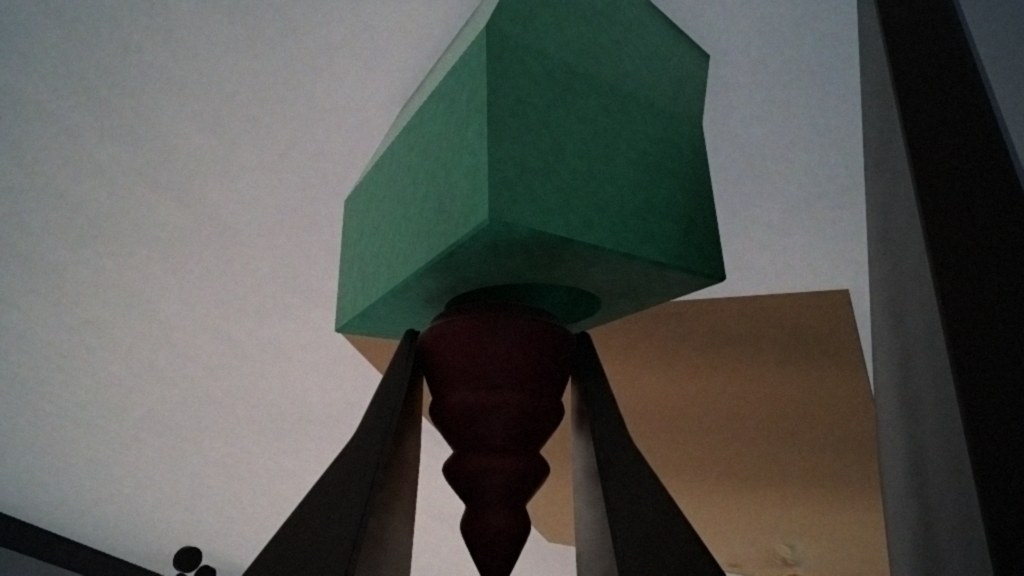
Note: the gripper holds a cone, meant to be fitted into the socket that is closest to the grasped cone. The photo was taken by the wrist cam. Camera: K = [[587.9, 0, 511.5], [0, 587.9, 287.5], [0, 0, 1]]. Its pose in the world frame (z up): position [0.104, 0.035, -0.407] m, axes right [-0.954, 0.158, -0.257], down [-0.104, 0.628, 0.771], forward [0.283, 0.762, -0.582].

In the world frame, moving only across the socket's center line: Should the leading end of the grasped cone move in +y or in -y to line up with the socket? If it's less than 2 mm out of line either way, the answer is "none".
+y
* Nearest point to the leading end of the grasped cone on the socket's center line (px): (523, 326)

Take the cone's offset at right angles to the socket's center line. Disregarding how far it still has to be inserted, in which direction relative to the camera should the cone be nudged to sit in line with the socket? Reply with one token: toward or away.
away

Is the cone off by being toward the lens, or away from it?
Toward the lens, 4.0 mm.

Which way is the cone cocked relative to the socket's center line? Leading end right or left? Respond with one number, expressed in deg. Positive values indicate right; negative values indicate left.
1

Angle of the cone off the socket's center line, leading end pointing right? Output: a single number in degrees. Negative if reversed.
1
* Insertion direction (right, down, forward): [-0.03, -0.94, 0.33]
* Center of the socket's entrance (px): (523, 309)

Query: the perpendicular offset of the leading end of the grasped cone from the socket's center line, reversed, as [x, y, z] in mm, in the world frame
[-4.5, 4.5, -2.8]
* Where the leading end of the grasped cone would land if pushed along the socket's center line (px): (497, 304)

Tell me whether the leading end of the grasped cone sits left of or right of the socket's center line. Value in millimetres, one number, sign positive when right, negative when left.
-5.7

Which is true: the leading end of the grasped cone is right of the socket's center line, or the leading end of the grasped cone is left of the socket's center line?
Left

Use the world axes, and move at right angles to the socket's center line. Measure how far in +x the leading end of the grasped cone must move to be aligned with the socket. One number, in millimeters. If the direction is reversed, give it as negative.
-4.5
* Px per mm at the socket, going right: 4.4

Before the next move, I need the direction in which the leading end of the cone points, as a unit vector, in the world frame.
[0.21, -0.27, -0.94]
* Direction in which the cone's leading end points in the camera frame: [0.00, -0.91, 0.40]
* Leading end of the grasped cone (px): (497, 322)

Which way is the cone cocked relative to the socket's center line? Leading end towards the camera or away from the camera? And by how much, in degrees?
Away, 5°

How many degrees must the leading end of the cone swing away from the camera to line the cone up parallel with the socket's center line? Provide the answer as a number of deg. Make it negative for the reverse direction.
-5
